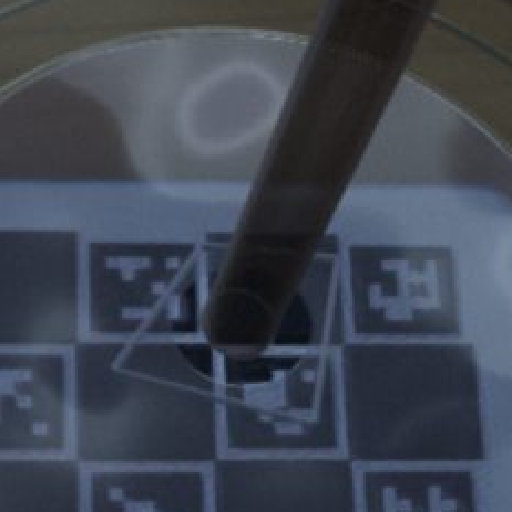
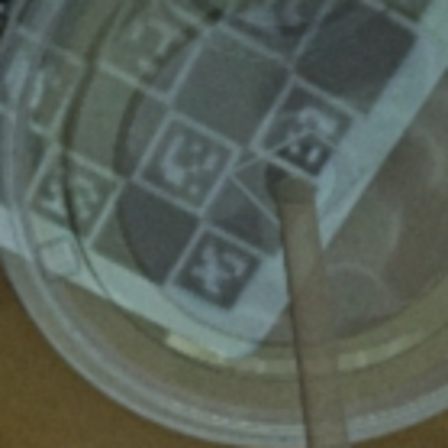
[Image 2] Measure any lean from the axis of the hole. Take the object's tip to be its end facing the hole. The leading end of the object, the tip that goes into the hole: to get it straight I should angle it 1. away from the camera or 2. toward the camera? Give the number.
1
